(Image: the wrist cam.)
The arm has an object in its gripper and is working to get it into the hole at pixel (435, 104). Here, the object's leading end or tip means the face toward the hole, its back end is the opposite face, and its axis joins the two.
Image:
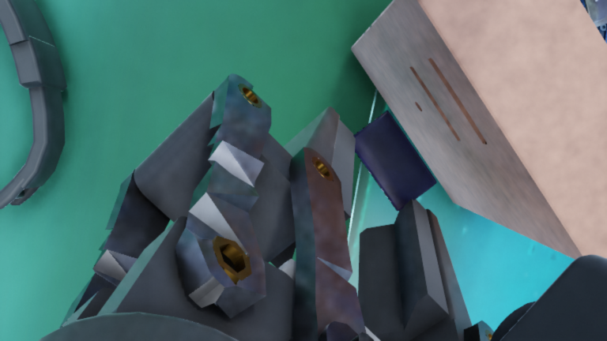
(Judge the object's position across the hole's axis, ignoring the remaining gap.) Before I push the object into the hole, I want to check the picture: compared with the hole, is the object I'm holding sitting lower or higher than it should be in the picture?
lower

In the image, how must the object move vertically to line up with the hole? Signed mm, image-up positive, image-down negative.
+6.9 mm

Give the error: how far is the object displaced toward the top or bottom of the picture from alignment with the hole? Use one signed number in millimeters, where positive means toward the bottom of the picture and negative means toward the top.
+6.9 mm

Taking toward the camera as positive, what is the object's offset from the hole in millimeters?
8.1 mm

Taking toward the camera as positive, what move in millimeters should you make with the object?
-8.1 mm

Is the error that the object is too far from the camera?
No

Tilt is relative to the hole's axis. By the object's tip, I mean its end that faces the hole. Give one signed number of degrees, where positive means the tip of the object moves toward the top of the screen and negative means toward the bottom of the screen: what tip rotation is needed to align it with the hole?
-2

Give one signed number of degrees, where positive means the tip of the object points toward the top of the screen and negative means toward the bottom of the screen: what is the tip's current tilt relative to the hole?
2
